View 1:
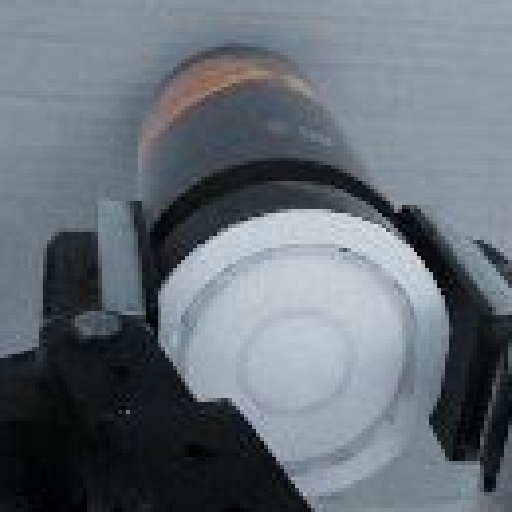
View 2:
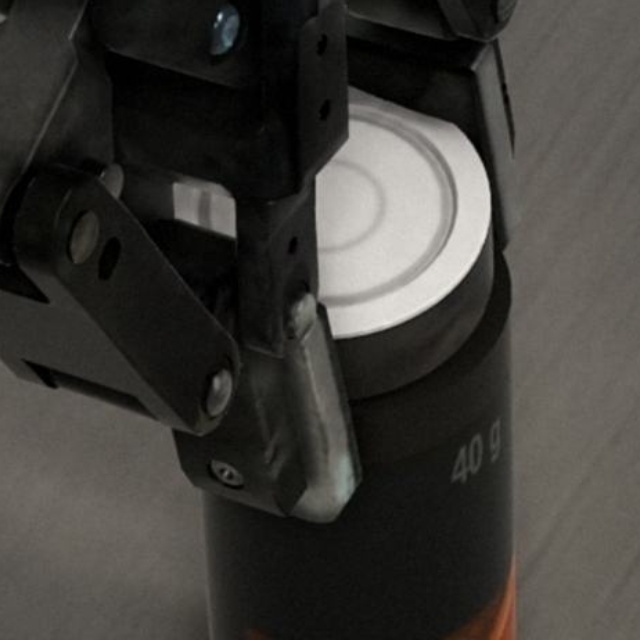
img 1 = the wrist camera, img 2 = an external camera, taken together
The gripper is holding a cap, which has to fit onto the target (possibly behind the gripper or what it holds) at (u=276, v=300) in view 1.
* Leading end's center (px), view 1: [280, 325]
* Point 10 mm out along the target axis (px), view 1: [283, 330]
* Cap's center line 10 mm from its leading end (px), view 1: [293, 355]
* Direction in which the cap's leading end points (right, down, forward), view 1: [0.00, -0.19, 0.98]
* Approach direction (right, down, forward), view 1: [0.07, -0.21, 0.97]
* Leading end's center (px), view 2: [328, 270]
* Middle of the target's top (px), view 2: [348, 292]
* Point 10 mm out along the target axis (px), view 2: [345, 236]
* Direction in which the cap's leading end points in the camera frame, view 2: [0.06, 0.65, 0.76]
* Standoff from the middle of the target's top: 3.2 mm
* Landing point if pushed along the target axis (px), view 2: [329, 288]
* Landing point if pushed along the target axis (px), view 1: [277, 315]

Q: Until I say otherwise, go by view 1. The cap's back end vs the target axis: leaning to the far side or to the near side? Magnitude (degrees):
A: 0°

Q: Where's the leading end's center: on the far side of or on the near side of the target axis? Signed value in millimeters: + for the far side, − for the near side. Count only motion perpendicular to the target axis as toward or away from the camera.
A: 2.4

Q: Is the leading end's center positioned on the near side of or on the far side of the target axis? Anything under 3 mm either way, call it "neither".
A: neither

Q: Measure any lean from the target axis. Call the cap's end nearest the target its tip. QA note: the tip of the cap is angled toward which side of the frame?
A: Left

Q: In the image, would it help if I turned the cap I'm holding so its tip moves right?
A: Yes

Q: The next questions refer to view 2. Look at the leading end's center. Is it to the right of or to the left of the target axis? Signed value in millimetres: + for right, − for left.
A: -2.2

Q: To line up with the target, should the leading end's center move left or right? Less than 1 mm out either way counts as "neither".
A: Right
